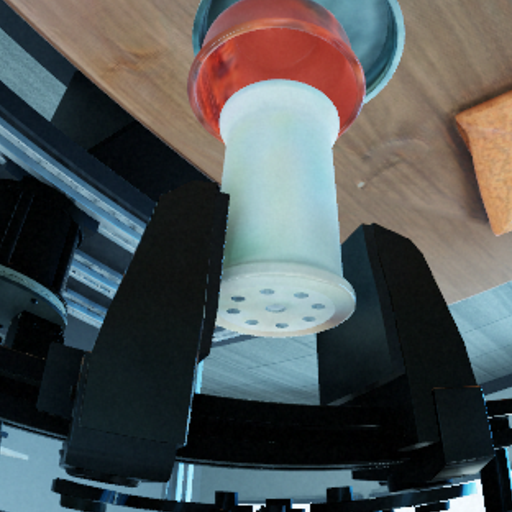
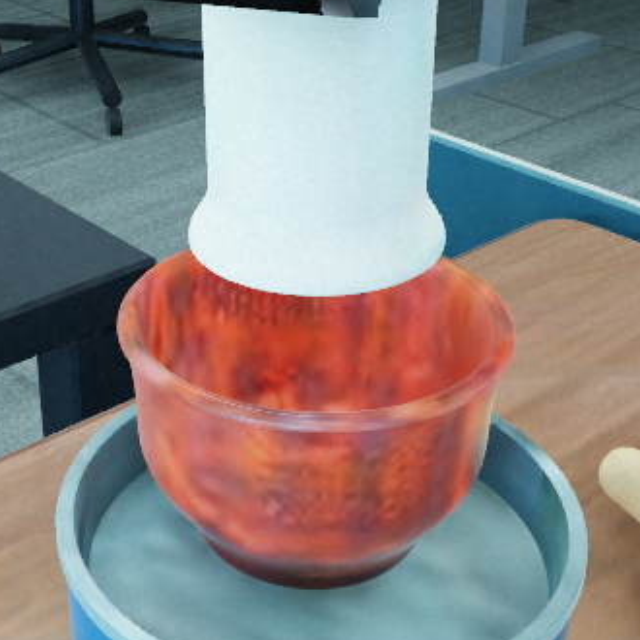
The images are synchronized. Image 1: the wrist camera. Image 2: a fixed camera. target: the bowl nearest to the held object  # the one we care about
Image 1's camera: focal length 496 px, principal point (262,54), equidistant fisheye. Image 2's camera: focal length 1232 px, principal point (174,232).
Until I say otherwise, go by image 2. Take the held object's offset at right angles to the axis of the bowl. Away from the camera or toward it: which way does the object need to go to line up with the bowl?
away
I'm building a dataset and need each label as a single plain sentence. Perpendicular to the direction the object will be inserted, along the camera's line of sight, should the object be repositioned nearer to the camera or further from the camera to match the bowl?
It should be repositioned further from the camera.
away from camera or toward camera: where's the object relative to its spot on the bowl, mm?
toward camera, 0.8 mm
